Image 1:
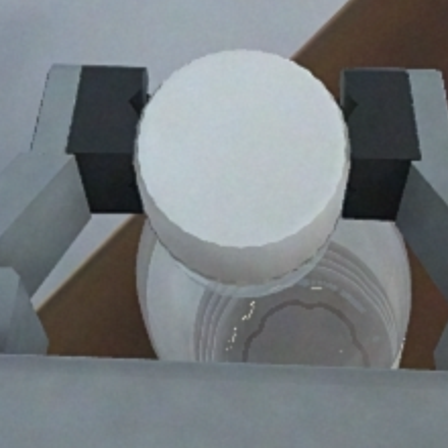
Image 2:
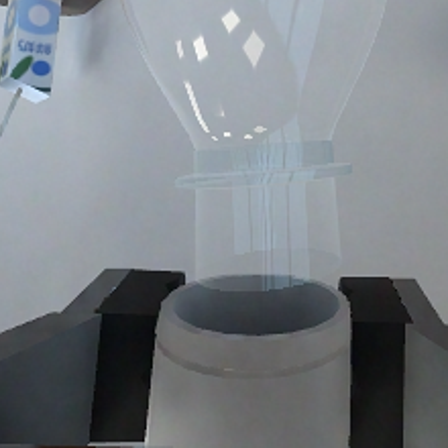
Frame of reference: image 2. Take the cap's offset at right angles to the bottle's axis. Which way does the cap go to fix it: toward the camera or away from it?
Away from the camera, 3.9 mm.

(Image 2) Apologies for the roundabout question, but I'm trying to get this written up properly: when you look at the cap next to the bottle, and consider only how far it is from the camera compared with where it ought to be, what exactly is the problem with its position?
It's too close to the camera

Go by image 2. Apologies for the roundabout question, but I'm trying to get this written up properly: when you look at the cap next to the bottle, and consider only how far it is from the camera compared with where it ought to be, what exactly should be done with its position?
Move it farther from the camera

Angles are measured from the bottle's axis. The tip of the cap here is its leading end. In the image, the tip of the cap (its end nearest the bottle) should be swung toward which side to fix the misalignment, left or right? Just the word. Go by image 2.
left

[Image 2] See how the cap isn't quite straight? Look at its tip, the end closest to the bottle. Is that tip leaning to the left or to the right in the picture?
Right

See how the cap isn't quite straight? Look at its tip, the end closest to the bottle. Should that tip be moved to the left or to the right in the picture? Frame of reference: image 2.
Left

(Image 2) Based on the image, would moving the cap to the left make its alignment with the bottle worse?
Yes
